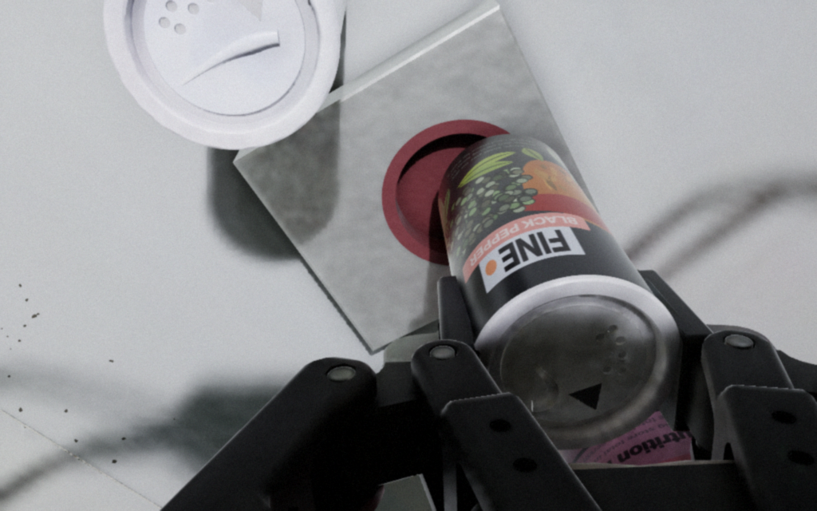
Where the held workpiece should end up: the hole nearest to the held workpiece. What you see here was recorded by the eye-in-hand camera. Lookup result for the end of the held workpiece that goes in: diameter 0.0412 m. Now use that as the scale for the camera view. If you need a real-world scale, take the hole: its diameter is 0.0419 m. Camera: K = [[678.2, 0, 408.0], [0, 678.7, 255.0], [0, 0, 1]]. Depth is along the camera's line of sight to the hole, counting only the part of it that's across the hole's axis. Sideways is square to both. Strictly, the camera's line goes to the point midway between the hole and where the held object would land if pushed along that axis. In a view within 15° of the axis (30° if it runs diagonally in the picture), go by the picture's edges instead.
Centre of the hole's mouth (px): [460, 196]
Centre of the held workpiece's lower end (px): [504, 197]
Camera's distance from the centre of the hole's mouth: 21.9 cm
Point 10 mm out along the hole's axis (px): [464, 209]
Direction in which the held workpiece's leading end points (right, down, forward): [-0.04, -0.47, 0.88]
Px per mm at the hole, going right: 3.1

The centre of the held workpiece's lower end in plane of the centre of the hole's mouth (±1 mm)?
No
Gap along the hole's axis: 7 mm
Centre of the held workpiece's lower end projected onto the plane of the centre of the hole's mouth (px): [500, 189]

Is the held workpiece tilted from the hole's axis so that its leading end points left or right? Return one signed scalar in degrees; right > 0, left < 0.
0

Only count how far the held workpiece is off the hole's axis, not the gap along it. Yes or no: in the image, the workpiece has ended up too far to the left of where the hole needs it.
No
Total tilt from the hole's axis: 0 deg
